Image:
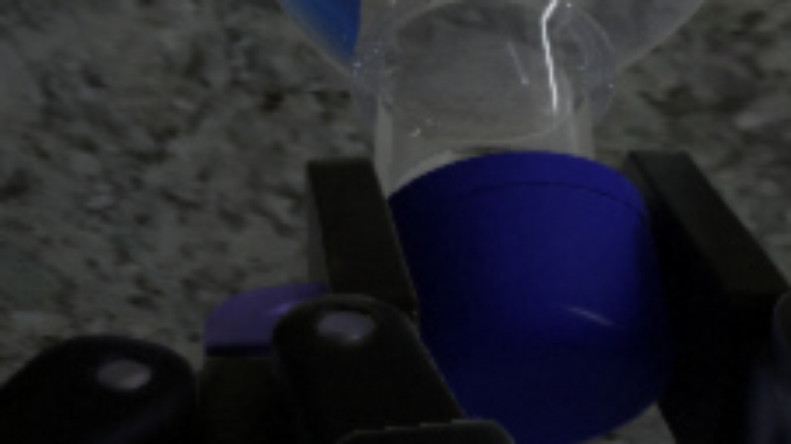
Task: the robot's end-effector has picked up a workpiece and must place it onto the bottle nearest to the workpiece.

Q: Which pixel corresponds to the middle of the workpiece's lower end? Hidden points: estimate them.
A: x=504, y=230
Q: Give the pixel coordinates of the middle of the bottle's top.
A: x=485, y=211
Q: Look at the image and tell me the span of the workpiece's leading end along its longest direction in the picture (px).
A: 283
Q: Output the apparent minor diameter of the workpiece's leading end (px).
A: 149
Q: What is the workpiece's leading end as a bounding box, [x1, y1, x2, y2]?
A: [364, 149, 645, 301]
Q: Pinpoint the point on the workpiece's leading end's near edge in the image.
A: x=503, y=150
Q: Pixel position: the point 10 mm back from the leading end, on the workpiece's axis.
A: x=517, y=313
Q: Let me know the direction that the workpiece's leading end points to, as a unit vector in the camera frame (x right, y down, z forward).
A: [-0.03, -0.77, 0.64]
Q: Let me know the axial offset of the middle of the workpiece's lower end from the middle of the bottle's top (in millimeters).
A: 7.2
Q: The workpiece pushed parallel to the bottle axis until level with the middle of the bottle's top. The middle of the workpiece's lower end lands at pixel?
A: x=501, y=179
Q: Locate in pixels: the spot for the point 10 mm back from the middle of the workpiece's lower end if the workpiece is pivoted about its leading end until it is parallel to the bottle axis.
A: x=507, y=306
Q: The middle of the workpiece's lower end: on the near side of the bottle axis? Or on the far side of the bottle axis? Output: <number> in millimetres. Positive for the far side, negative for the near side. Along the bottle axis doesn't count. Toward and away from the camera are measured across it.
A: -5.3
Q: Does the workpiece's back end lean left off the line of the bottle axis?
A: no
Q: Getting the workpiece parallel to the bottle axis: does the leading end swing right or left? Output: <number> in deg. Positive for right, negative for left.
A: 6
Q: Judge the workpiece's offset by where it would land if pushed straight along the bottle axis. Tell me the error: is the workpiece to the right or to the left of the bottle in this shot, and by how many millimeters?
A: To the right, 2.0 millimeters
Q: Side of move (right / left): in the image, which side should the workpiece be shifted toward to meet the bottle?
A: Left
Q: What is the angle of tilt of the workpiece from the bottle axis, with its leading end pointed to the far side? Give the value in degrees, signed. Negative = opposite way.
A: -7
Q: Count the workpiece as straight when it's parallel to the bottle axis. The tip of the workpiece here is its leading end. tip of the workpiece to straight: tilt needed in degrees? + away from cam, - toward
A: +7°
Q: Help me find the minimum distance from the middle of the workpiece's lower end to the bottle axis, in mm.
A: 5.7
